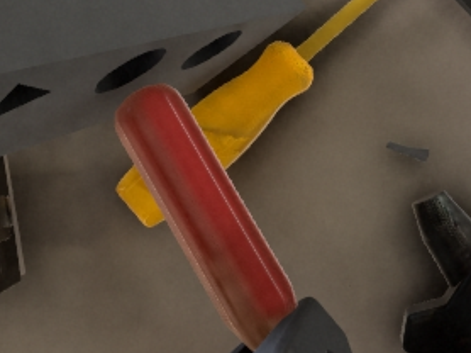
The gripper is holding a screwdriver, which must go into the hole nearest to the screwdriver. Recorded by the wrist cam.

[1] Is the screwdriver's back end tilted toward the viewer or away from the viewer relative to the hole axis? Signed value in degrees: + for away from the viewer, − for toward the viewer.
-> -1
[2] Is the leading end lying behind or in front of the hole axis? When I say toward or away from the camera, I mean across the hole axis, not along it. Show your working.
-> Leading end at [136, 92], hole at [130, 71]
Gap along the axis ≈ 3.7 mm
Pushed straight in, it lands at [129, 79]
Its miss has a component of 6.0 px away from the viewer
Scale that way ≈ 0.95 px/mm
Offset = 6.0 / 0.95 = 6.3 mm
Answer: Behind
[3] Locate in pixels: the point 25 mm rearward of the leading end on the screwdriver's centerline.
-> [189, 182]
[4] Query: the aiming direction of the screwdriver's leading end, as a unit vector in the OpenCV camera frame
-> [-0.50, -0.86, 0.10]
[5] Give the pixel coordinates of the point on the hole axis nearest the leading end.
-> [138, 85]
